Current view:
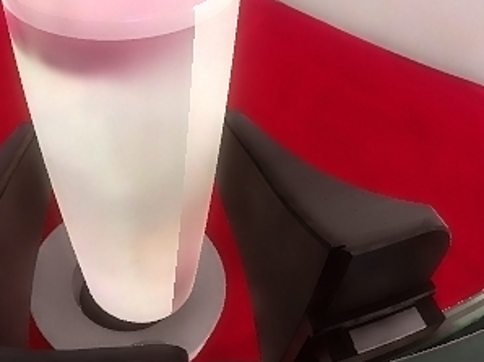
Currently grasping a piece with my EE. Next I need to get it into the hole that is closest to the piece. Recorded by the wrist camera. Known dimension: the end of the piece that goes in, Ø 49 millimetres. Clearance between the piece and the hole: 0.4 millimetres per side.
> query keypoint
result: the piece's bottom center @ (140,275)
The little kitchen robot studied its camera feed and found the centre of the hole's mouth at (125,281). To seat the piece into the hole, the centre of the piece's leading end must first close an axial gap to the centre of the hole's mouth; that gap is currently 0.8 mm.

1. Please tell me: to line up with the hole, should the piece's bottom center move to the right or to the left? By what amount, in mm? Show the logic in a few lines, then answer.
Bottom at (140,275), hole at (125,281)
Gap along the axis ≈ 0.8 mm
Pushed straight in, it lands at (140,275)
Its miss has a component of 15.2 px to the right
Scale that way ≈ 2.21 px/mm
Offset = 15.2 / 2.21 = 6.9 mm
Final answer: left, 6.9 mm
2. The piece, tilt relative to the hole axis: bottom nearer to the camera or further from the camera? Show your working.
Bottom at (140,275)
50 mm back along its center line: (137,226)
If it were straight, that would be at (137,229)
The difference has a component of 3.3 px further from the camera
At about 2.36 px/mm, that's 3.3 / 2.36 = 1.4 mm
Its top leans asin(1.4 / 50) = 2° that way, so its bottom points nearer to the camera
Final answer: nearer
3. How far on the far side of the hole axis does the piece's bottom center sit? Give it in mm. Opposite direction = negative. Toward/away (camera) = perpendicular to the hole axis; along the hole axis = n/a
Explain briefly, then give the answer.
Bottom at (140,275), hole at (125,281)
Gap along the axis ≈ 0.8 mm
Pushed straight in, it lands at (140,275)
Its miss has a component of 4.8 px further from the camera
Scale that way ≈ 1.93 px/mm
Offset = 4.8 / 1.93 = 2.5 mm
Final answer: +2.5
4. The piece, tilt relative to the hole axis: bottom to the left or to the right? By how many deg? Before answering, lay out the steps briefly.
Bottom at (140,275)
50 mm back along its center line: (137,226)
If it were straight, that would be at (137,229)
The difference has a component of 0.1 px to the right
At about 2.78 px/mm, that's 0.1 / 2.78 = 0.0 mm
Its top leans asin(0.0 / 50) = 0° that way
Final answer: 0 degrees
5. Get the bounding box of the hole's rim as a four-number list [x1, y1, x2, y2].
[71, 235, 180, 331]
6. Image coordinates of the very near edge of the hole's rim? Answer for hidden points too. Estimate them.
(131,331)
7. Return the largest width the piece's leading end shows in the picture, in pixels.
106 px
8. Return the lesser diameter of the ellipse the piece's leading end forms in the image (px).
92 px
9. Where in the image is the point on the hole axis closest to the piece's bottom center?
(125,281)
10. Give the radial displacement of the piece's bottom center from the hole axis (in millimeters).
7.3 mm
